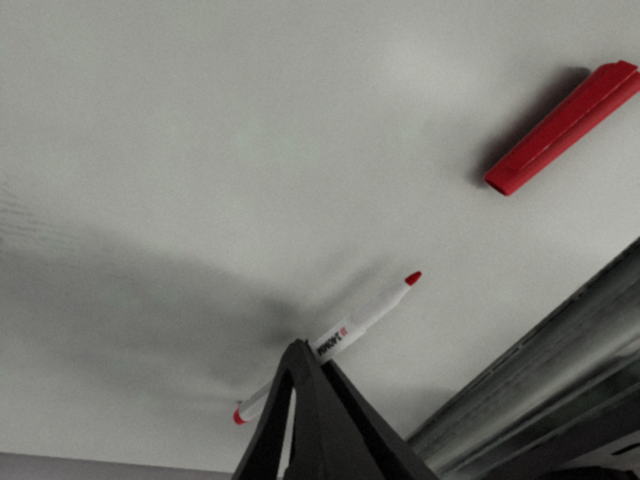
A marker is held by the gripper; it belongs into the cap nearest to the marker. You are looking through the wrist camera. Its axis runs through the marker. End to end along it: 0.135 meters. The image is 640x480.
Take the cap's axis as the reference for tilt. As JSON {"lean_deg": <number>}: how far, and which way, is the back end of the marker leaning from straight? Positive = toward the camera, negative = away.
{"lean_deg": 4}

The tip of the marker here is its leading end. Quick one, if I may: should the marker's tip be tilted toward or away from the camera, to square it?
Toward

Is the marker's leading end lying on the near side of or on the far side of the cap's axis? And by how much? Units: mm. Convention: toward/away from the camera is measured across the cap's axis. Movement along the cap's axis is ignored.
Can't tell exactly from this view: somewhere between 12.0 mm to the near side and 2.0 mm to the near side. A closer look or another angle would help.

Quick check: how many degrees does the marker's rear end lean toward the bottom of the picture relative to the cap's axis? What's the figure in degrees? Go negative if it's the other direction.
-1

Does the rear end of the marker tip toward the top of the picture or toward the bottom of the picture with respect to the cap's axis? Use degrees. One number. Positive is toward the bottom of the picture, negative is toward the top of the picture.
-1
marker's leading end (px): [421, 272]
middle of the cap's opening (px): [495, 186]
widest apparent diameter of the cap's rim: 28 px
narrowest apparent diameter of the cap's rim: 4 px
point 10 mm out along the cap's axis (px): [471, 207]
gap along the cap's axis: 38.5 mm
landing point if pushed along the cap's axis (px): [512, 196]
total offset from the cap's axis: 8.6 mm
